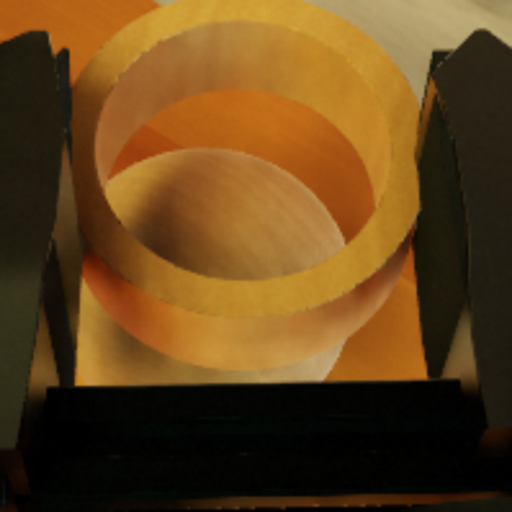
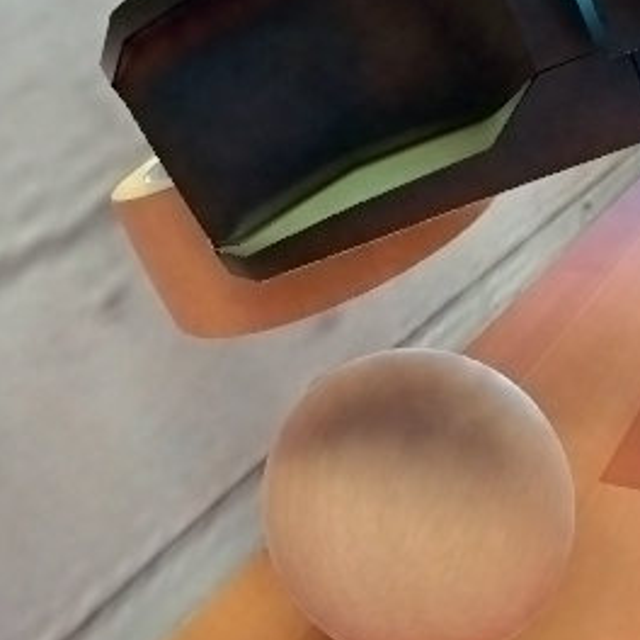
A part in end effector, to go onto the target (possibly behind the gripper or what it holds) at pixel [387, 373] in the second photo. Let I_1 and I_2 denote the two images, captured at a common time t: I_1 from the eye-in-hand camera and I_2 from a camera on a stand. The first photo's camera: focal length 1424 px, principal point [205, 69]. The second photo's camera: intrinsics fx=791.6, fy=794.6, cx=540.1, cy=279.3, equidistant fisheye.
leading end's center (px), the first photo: [239, 205]
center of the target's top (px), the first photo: [203, 262]
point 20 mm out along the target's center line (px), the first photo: [205, 229]
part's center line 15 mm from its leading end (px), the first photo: [242, 145]
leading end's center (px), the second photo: [333, 235]
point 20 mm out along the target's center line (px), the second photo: [356, 209]
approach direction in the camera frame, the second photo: [0.08, 0.91, 0.41]
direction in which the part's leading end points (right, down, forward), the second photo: [0.31, 0.85, 0.43]
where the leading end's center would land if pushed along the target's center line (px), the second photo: [358, 359]
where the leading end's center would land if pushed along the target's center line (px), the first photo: [234, 233]

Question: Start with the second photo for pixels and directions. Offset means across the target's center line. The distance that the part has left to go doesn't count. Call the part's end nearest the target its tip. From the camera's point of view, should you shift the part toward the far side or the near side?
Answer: The near side

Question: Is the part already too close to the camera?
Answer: No

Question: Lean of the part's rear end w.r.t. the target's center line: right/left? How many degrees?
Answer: left, 13°

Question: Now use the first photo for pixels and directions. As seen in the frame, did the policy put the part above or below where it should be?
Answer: Above
